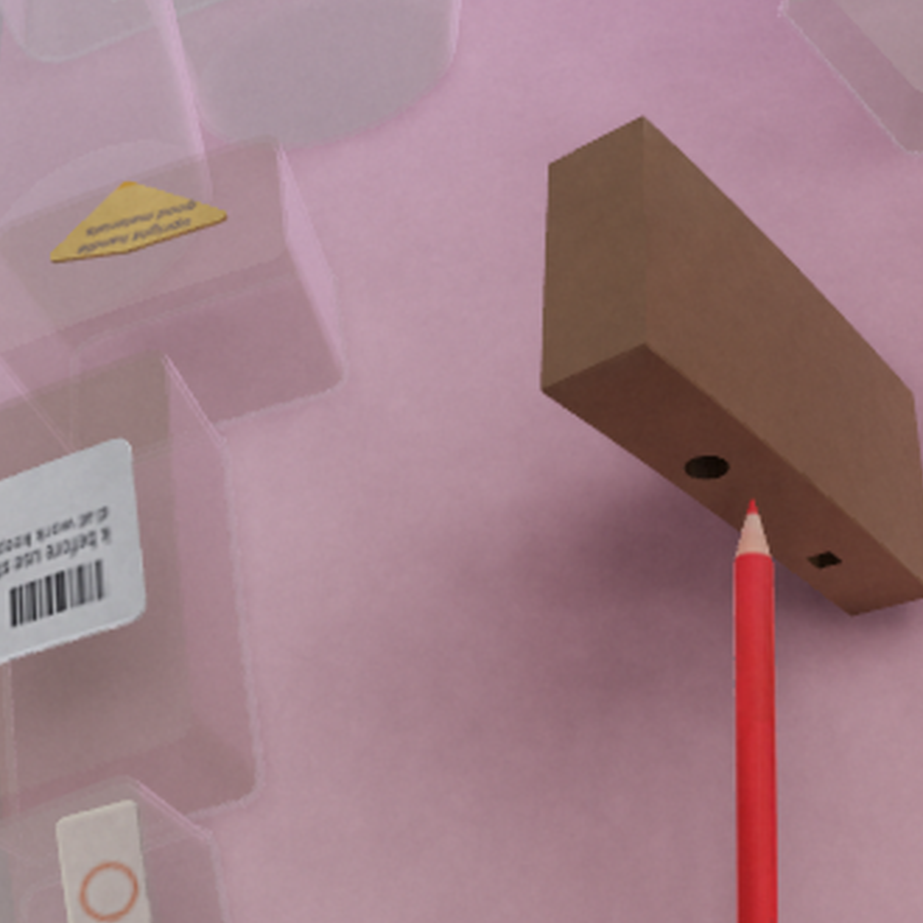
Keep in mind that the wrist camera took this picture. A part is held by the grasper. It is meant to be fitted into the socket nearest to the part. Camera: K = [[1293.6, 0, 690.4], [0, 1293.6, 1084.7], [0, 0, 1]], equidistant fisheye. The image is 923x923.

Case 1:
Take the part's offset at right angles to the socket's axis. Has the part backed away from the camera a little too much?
No
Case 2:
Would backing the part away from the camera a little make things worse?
No
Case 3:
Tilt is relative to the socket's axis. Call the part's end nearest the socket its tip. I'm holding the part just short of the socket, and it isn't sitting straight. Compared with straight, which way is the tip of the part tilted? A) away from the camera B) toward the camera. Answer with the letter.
B
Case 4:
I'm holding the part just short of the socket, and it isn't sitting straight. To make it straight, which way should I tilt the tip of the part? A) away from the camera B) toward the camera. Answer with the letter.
A
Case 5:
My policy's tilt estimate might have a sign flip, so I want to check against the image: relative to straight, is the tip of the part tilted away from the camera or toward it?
The tip is tilted toward the camera.
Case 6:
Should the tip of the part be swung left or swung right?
It should be swung left.
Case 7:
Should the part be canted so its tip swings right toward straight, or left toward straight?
Left
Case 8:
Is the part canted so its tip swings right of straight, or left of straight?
Right
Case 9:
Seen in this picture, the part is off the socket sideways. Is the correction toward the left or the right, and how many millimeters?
Toward the left, 8.6 mm
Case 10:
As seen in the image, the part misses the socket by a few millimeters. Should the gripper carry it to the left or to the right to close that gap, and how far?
To the left, 8.6 mm
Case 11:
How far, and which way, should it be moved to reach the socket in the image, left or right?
8.6 mm left
